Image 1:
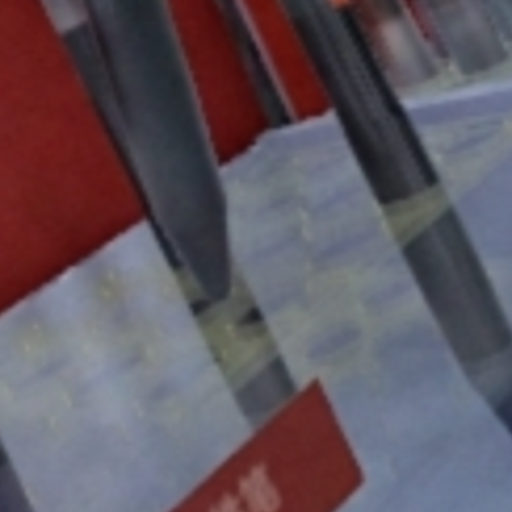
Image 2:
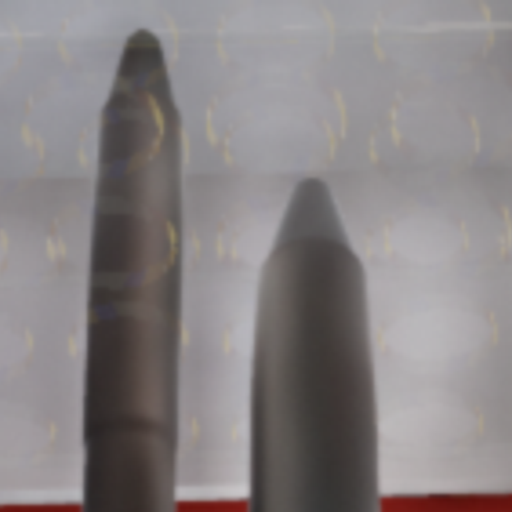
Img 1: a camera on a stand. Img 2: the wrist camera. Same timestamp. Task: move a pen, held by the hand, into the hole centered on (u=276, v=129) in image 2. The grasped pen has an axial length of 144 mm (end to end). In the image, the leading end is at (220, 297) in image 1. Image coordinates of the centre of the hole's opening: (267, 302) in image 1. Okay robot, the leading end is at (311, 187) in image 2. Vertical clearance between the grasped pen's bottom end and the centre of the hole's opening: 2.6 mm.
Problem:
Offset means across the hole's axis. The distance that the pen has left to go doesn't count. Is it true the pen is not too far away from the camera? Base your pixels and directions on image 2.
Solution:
No
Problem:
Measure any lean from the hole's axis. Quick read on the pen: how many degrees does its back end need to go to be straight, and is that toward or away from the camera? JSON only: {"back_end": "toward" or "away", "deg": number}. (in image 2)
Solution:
{"back_end": "away", "deg": 9.6}
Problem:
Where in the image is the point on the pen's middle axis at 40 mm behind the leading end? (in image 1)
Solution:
(134, 30)
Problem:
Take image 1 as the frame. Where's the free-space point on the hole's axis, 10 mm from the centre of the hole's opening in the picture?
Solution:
(237, 237)
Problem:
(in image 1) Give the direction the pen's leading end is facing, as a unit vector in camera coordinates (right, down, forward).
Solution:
[0.29, 0.94, 0.18]
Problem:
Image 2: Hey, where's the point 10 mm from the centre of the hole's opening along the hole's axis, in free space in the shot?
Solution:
(278, 212)
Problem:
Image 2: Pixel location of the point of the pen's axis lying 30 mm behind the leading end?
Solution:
(313, 416)
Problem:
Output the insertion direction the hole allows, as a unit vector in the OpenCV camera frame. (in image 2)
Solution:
[-0.02, -0.88, 0.47]
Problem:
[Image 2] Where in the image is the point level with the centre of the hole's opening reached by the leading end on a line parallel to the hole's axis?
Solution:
(310, 166)
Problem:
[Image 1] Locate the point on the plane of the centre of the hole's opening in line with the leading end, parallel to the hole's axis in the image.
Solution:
(228, 314)
